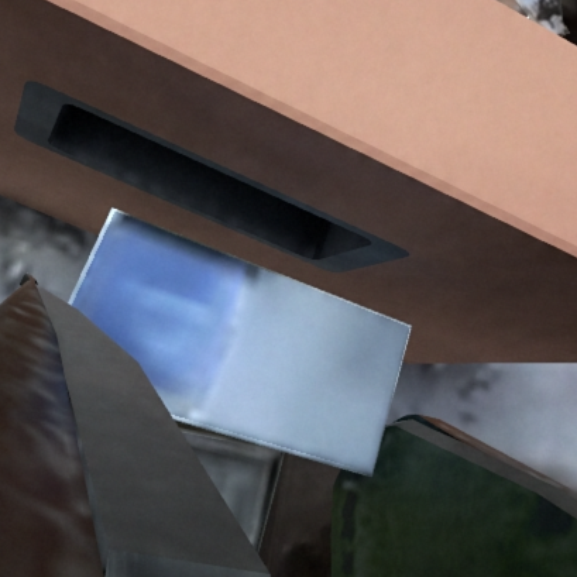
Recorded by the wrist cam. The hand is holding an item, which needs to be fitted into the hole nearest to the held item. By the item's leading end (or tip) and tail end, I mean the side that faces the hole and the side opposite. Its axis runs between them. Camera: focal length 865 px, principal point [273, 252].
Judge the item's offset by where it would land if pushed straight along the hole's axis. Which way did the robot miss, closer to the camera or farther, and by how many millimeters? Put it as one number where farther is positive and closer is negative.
-1.9 mm

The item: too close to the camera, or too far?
Too close

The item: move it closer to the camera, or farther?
Farther

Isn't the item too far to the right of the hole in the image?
Yes

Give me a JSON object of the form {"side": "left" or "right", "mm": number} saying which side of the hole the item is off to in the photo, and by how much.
{"side": "right", "mm": 6.9}
